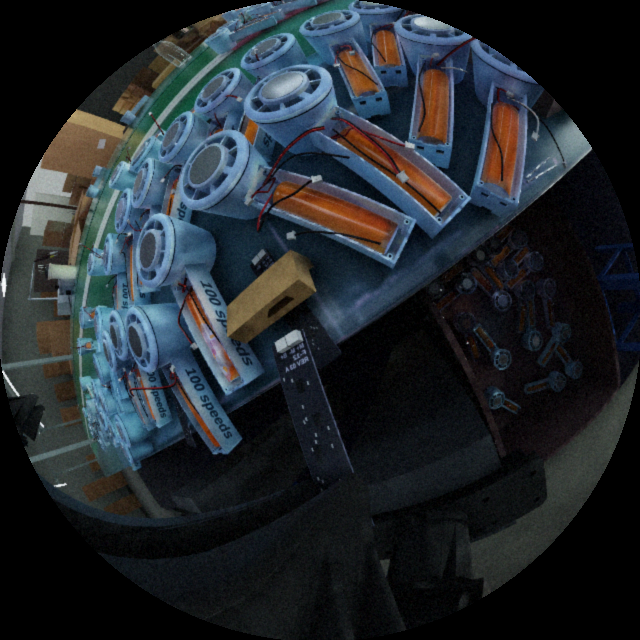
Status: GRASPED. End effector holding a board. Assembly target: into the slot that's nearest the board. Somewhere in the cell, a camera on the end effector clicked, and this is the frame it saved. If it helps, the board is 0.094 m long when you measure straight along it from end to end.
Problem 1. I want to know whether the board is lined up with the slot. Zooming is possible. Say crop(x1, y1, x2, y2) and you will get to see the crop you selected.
crop(180, 220, 500, 540)
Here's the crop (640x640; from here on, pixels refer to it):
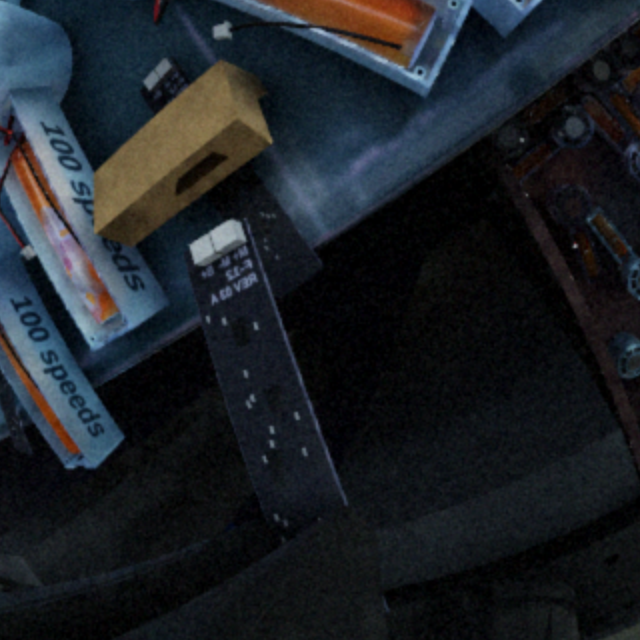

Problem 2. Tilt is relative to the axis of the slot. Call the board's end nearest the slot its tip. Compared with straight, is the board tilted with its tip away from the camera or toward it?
It's tilted with its tip toward the camera.

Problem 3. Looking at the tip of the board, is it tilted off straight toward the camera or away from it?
Toward

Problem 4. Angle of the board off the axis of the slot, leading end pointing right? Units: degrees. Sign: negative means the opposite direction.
-4

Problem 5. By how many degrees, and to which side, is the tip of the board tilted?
4° to the left

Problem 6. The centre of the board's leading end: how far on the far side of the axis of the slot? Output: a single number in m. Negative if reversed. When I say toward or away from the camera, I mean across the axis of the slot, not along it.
-0.006

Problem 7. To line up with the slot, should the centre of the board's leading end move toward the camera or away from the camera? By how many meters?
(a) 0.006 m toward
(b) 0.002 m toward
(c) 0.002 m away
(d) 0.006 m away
d
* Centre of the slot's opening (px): x=195, y=174
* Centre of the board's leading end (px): x=207, y=234
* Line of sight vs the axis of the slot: 49 degrees
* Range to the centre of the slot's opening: 12.3 cm
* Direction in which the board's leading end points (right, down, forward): [-0.32, -0.84, 0.43]
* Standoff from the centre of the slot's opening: 0.024 m
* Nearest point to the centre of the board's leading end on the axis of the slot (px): x=210, y=247
